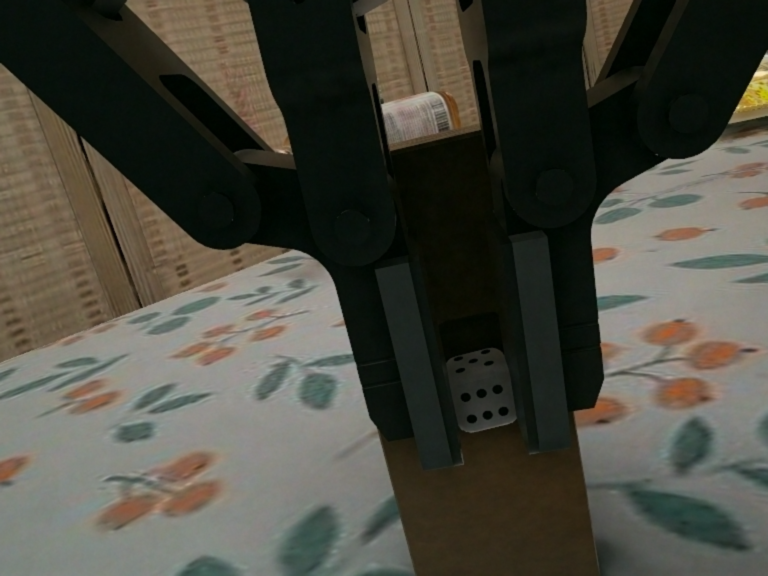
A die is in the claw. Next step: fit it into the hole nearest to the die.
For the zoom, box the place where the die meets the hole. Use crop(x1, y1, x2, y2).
crop(360, 250, 580, 470)
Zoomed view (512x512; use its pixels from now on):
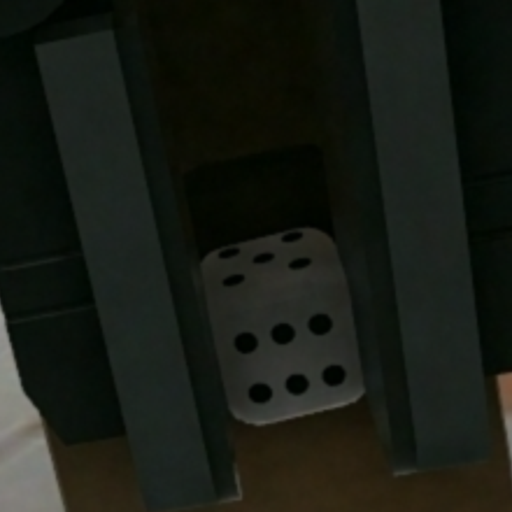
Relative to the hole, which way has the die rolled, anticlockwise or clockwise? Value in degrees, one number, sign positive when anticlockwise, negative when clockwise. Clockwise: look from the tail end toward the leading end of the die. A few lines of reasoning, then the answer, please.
Across its leading end, its midline runs from (209, 308) to (340, 275)
Matched to the hole, that would run from (208, 305) to (340, 279)
So it's rolled about 4° anticlockwise
=> +4
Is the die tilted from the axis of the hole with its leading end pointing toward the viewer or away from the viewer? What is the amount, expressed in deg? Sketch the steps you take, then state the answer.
If it were straight, the die would be seen about 26° from end-on
It's seen about 26° from end-on
Its tail end leans 26 - 26 = 0°
=> 0°
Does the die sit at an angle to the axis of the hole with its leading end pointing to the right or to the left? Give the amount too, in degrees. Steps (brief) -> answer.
Leading end at (274, 292)
10 mm back along its center line: (286, 346)
If it were straight, that would be at (289, 345)
The difference has a component of 2.7 px to the left
At about 12.7 px/mm, that's 2.7 / 12.7 = 0.2 mm
Its tail end leans asin(0.2 / 10) = 1° that way, so its leading end points to the right
=> 1° right
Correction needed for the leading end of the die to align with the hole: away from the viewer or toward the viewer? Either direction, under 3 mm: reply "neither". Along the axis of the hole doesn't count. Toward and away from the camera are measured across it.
Toward
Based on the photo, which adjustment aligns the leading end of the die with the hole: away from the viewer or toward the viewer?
Toward
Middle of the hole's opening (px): (264, 231)
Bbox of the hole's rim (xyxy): [165, 137, 361, 322]
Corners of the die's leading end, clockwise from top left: (191, 248), (323, 214), (355, 335), (226, 367)
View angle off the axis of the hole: 23°
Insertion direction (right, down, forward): [0.02, -0.29, 0.96]
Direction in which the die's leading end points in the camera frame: [0.04, -0.30, 0.95]
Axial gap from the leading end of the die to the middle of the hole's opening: 1.9 mm
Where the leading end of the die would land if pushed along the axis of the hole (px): (271, 283)
